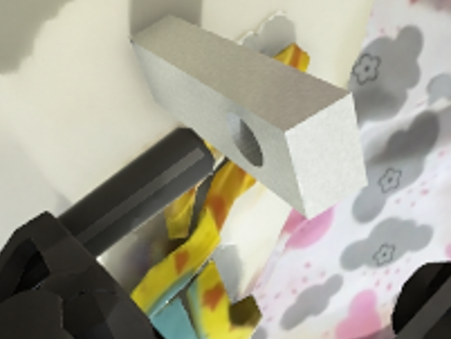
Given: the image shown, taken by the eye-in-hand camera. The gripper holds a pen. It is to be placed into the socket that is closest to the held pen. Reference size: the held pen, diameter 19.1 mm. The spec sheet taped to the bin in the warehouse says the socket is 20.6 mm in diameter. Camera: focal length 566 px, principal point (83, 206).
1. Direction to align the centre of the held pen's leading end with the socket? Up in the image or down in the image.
down
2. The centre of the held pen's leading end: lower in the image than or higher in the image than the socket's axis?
higher
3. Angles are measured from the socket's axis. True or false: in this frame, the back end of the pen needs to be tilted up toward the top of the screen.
True
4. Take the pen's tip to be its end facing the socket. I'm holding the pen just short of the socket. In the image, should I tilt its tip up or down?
Down
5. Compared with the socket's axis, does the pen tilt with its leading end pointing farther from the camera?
no
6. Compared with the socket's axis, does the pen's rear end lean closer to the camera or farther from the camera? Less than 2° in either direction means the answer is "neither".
farther
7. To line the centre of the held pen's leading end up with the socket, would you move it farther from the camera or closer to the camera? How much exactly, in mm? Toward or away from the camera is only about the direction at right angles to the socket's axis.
0.4 mm farther
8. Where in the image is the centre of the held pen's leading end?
(202, 144)
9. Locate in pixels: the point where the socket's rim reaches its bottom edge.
(260, 167)
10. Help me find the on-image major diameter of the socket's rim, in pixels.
63
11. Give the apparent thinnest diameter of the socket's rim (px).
21
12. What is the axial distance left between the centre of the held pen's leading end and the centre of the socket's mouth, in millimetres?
12.7
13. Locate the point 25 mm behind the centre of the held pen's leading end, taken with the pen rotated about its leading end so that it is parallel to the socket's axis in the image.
(136, 182)
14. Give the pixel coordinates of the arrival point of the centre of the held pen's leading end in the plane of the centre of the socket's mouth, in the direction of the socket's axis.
(235, 124)
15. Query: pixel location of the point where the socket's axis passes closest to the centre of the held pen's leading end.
(211, 159)
